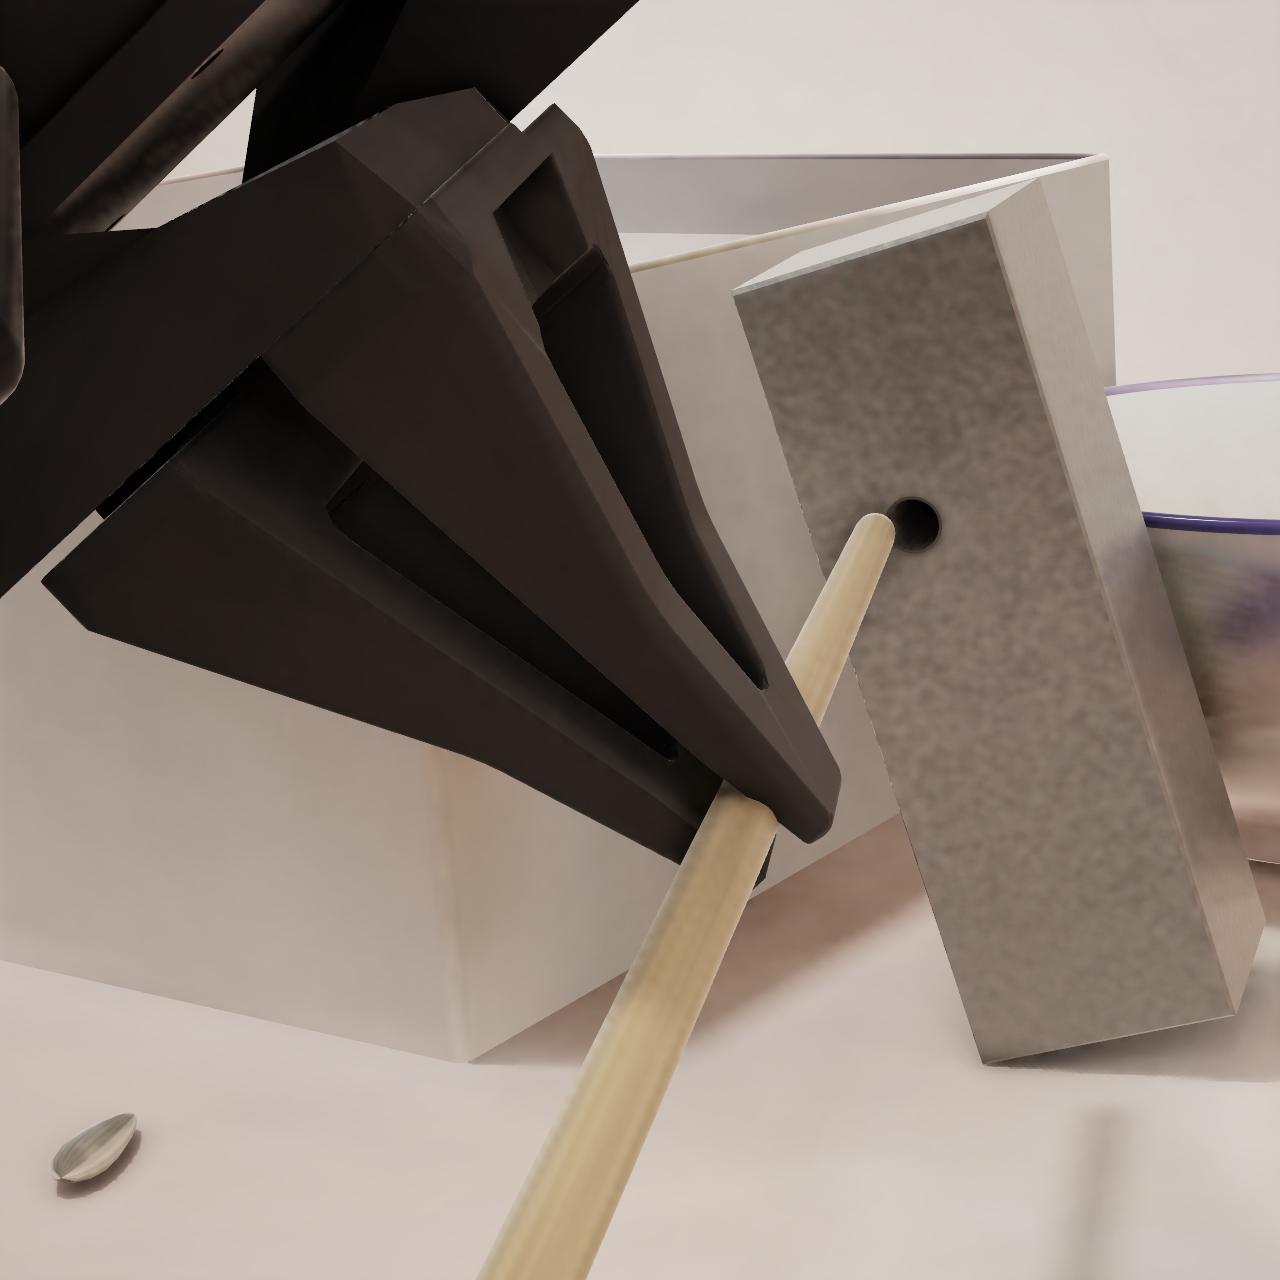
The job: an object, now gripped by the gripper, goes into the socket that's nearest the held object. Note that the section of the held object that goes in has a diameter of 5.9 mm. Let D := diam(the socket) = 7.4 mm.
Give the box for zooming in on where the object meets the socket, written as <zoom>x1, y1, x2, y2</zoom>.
<zoom>730, 430, 930, 630</zoom>
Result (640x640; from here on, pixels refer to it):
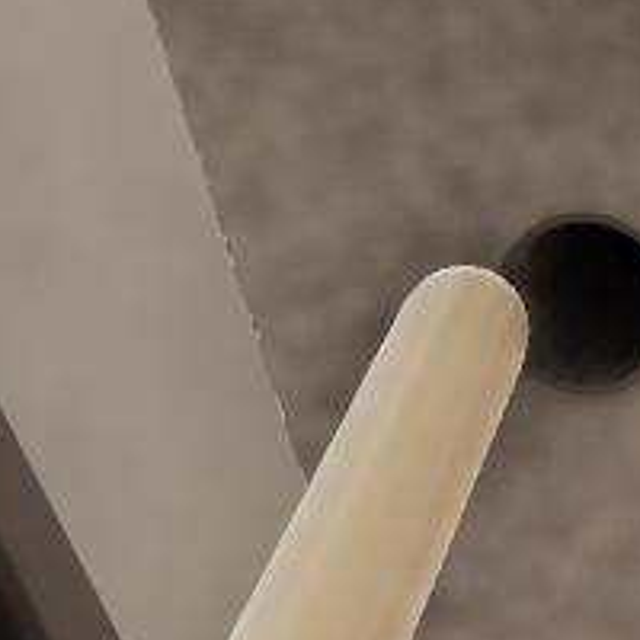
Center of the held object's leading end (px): (468, 320)
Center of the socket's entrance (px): (586, 304)
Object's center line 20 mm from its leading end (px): (410, 448)
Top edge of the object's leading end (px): (470, 258)
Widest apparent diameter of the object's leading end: 128 px
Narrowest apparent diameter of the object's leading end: 122 px
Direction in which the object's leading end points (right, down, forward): [0.20, -0.30, 0.93]
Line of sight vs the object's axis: 17 degrees
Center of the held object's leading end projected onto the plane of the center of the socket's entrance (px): (532, 256)
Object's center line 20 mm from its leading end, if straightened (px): (354, 433)
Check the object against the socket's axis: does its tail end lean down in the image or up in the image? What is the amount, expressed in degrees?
1 degree down
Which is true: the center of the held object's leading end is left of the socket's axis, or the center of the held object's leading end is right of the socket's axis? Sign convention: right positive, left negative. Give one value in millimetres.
-2.5
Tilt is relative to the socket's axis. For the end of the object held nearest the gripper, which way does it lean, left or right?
right
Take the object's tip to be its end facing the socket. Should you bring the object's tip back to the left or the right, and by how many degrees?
The right, 7°
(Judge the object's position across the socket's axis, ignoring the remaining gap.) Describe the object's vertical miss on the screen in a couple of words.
Too far up
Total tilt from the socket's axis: 7 degrees
